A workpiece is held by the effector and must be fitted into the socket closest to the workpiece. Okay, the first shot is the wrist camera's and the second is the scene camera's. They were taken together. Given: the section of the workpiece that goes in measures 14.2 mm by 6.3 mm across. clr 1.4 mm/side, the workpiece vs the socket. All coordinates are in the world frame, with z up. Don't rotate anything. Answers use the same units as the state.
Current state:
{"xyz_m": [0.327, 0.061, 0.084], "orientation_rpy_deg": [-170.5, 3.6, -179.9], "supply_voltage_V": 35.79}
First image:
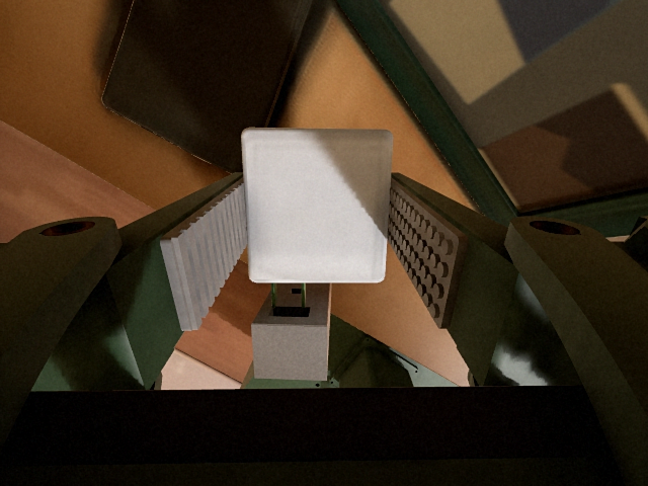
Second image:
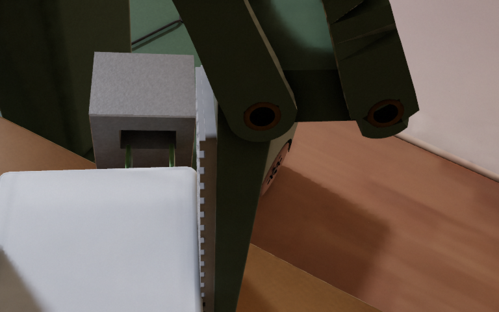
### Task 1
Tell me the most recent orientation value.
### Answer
[-170.5, 3.6, -179.9]
